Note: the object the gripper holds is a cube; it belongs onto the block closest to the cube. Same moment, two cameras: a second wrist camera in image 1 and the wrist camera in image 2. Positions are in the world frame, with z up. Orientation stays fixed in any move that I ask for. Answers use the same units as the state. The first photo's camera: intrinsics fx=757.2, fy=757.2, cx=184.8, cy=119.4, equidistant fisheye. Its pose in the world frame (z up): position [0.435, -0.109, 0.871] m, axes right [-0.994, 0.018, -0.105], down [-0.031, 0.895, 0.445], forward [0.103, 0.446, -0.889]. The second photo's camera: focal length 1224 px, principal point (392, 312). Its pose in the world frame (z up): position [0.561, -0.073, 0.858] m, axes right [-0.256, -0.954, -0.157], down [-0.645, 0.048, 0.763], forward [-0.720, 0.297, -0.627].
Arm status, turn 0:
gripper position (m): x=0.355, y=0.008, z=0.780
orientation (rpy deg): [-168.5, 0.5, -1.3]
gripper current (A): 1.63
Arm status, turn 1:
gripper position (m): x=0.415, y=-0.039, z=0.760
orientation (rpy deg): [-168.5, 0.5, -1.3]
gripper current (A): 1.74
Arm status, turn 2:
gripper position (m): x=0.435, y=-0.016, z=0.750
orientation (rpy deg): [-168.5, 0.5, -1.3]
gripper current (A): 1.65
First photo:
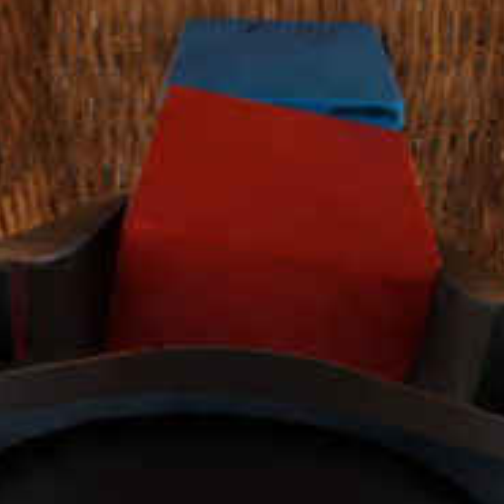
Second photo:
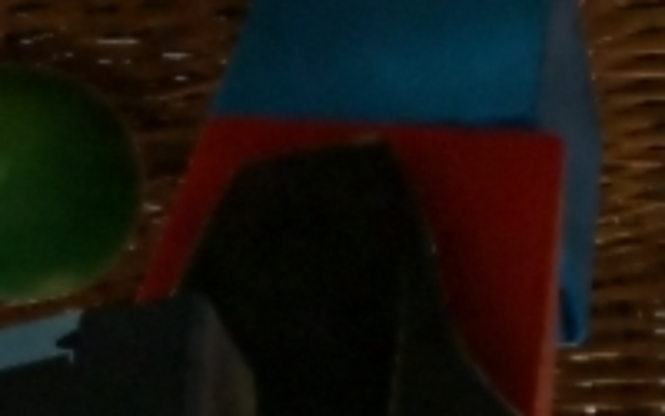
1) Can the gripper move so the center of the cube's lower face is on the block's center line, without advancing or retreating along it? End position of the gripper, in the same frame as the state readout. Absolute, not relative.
x=0.432, y=-0.016, z=0.750

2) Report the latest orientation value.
[-168.5, 0.5, -1.3]
